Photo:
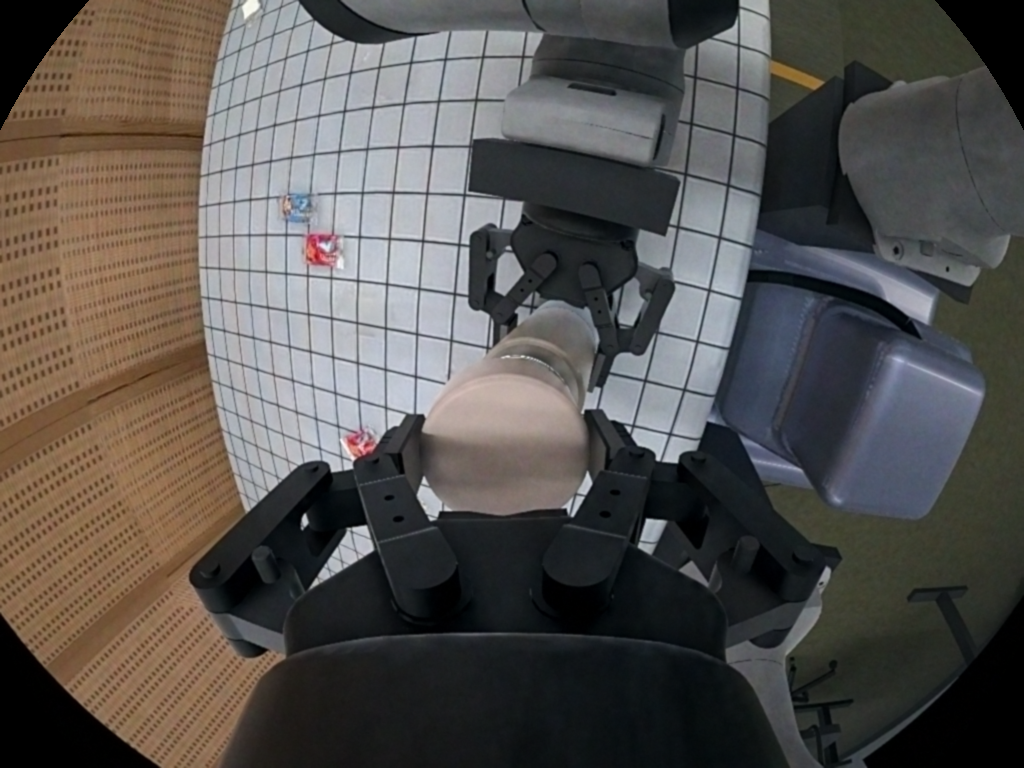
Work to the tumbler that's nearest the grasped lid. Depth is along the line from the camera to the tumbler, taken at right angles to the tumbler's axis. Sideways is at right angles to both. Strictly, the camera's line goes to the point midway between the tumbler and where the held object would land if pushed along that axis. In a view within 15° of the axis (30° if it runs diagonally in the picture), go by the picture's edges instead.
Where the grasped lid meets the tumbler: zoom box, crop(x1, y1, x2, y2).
crop(400, 230, 690, 520)
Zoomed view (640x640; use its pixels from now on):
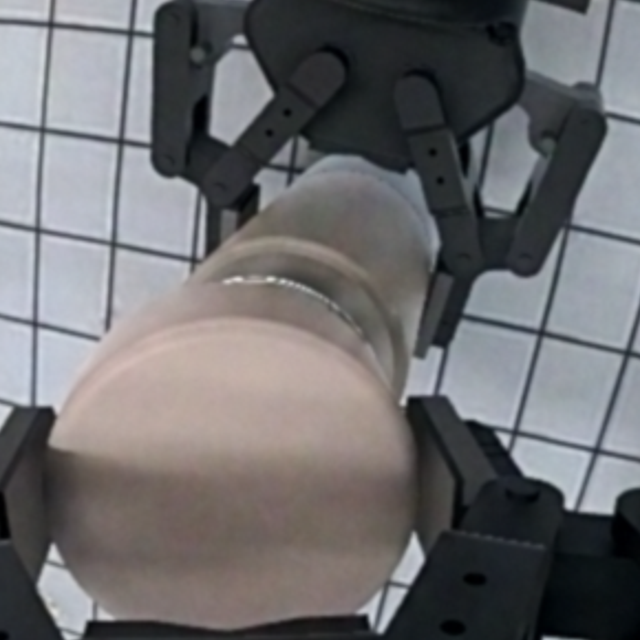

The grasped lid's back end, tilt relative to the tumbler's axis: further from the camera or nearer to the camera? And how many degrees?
11° nearer

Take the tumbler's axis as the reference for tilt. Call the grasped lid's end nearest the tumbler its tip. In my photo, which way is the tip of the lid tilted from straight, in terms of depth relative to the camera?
Away from the camera

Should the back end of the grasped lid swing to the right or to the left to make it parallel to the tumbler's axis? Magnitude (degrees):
12° left

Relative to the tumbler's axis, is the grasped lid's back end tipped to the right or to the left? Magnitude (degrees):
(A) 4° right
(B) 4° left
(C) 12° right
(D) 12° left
C

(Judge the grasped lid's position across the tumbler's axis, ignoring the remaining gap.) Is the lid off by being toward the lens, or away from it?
Toward the lens, 7.2 mm.

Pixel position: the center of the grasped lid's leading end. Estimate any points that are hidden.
(231, 443)

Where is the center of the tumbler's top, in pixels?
(263, 391)

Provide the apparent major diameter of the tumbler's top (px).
242

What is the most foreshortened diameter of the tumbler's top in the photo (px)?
213

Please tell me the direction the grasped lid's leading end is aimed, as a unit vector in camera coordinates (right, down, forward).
[-0.02, -0.30, 0.95]

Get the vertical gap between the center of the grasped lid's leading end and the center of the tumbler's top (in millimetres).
38.4

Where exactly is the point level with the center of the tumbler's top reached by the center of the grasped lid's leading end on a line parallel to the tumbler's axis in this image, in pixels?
(277, 367)
